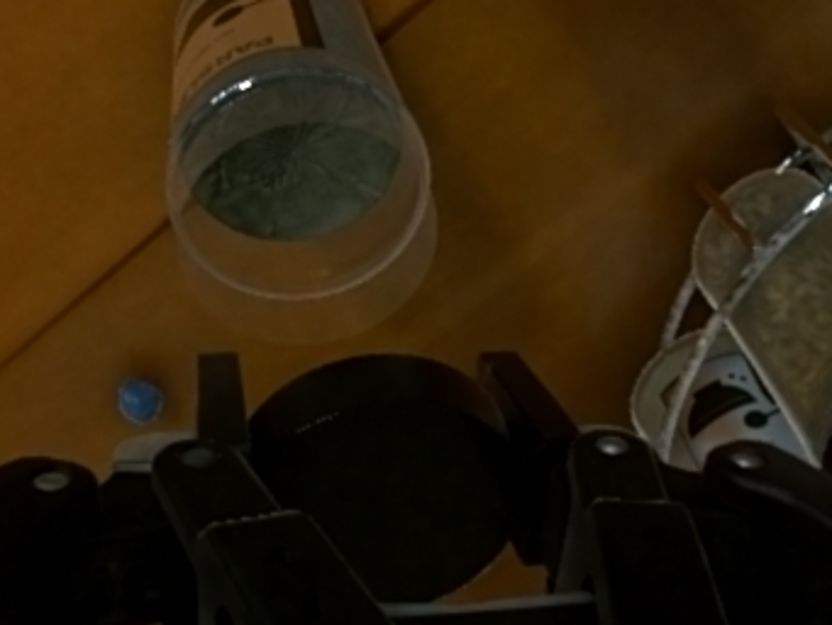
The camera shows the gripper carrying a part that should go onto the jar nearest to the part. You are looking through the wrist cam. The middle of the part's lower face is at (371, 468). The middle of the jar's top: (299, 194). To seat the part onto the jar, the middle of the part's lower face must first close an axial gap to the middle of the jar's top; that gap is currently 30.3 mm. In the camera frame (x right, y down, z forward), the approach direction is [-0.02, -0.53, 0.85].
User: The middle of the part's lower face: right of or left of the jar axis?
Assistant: Right
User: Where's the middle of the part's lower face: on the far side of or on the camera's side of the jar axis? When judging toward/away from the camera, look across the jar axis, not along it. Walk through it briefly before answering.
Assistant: Leading end at (371, 468), jar at (299, 194)
Gap along the axis ≈ 30.3 mm
Pushed straight on, it lands at (348, 349)
Its miss has a component of 161.0 px away from the camera
Scale that way ≈ 4.75 px/mm
Offset = 161.0 / 4.75 = 33.9 mm
Answer: Far side
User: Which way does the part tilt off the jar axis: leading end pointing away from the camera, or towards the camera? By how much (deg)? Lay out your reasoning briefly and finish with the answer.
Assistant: If it were straight, the part would be seen about 47° from end-on
It's seen about 42° from end-on
Its back end leans 47 - 42 = 5° towards the camera, so its leading end points away from the camera
Answer: 5° away
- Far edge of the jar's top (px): (321, 300)
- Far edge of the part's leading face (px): (386, 561)
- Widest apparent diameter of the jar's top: 265 px
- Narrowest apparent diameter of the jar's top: 229 px
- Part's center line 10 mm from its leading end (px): (379, 510)
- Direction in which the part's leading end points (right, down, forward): [0.00, -0.46, 0.89]
